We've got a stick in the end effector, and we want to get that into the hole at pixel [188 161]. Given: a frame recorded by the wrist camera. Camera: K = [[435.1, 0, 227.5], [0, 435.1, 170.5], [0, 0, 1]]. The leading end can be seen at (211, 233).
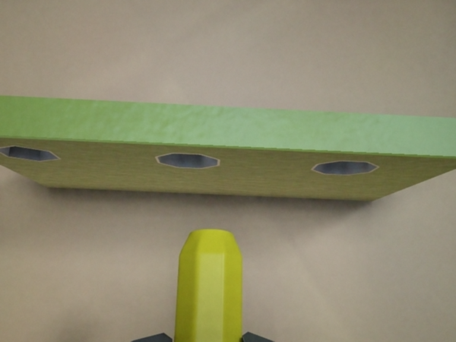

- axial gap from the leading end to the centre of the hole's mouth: 28.1 mm
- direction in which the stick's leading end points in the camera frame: [0.02, -0.93, 0.37]

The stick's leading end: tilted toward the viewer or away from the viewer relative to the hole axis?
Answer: away
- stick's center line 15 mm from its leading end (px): (209, 287)
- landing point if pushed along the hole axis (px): (215, 138)
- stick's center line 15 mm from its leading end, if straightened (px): (209, 288)

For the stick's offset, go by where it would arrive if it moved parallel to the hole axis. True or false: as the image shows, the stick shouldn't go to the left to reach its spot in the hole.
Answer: False

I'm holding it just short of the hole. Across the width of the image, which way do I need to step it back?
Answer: To the left.

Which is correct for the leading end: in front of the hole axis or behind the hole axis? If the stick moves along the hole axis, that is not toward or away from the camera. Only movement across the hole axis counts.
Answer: in front

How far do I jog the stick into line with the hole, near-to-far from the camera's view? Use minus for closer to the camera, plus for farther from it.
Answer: +31.1 mm
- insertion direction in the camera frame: [0.04, -0.98, 0.21]
